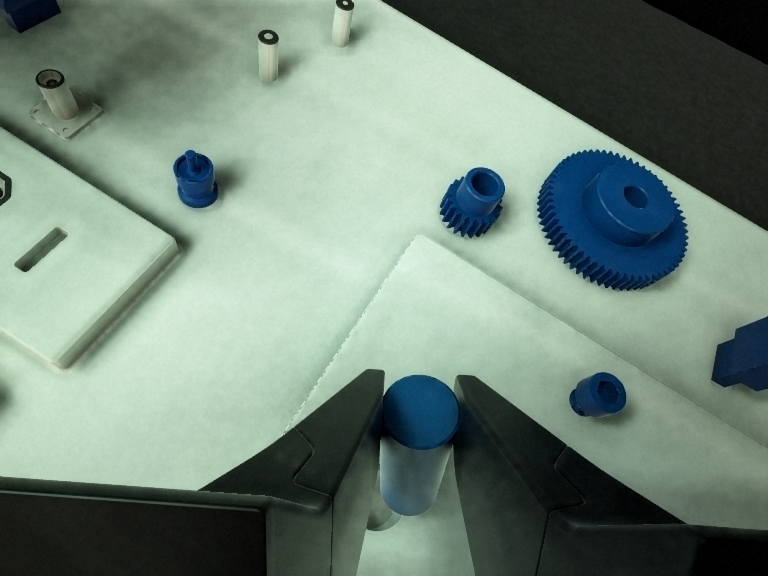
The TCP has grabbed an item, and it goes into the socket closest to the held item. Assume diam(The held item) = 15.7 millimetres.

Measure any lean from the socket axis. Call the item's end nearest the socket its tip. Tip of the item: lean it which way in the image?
Left

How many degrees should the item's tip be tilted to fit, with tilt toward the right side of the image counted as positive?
-11.0°

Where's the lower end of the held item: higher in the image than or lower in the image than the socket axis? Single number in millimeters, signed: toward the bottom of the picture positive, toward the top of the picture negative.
-2.6

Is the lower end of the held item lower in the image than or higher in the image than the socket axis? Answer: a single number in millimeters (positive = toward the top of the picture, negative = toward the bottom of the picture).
+2.6

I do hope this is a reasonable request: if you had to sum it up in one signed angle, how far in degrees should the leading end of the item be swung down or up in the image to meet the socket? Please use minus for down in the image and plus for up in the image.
+13.6°

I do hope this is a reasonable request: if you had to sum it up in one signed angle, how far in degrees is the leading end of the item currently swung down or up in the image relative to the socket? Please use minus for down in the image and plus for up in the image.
-13.6°

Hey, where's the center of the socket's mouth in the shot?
(377, 496)

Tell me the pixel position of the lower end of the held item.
(408, 485)

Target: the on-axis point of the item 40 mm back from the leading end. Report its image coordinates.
(417, 427)

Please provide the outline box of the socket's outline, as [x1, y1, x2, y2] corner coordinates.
[347, 463, 407, 530]

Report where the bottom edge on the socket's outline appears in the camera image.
(377, 530)

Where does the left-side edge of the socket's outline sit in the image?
(346, 496)

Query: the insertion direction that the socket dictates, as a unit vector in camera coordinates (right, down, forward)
[-0.21, 0.41, 0.89]

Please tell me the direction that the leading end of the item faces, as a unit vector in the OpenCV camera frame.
[-0.01, 0.62, 0.79]

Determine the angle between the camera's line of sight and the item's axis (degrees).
16.8°

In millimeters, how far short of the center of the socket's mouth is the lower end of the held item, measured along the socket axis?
Hard to tell from nearly end-on: probably 0 to 8 mm. A side view would help.

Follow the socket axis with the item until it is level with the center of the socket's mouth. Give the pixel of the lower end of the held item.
(405, 486)

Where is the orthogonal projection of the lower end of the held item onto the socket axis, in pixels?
(379, 496)

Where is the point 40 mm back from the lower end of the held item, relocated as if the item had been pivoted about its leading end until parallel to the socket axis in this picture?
(458, 475)
